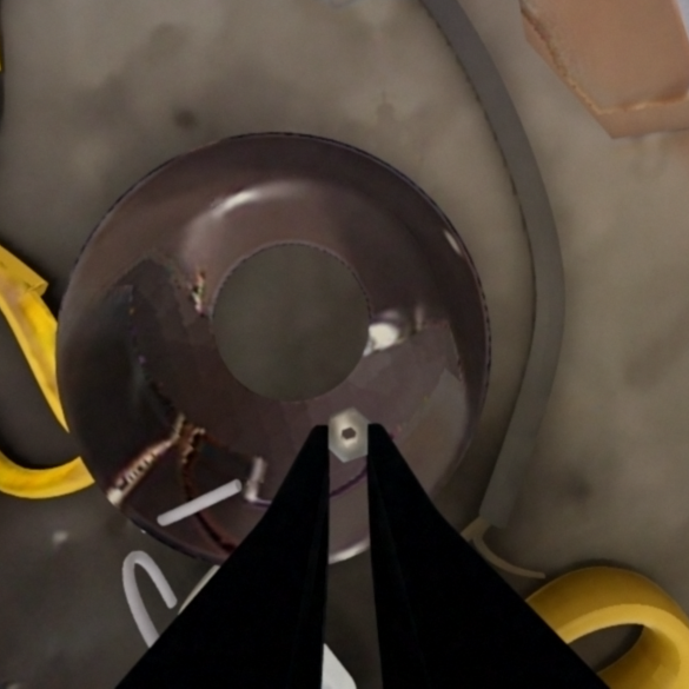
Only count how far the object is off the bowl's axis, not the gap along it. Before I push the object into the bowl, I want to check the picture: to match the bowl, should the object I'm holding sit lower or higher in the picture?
higher

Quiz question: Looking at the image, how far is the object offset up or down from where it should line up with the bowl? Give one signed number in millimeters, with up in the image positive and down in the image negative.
-18 mm

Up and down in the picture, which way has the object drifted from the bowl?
Down

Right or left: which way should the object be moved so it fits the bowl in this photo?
left

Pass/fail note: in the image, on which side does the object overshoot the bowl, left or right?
Right

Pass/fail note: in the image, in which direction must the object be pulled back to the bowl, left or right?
Left
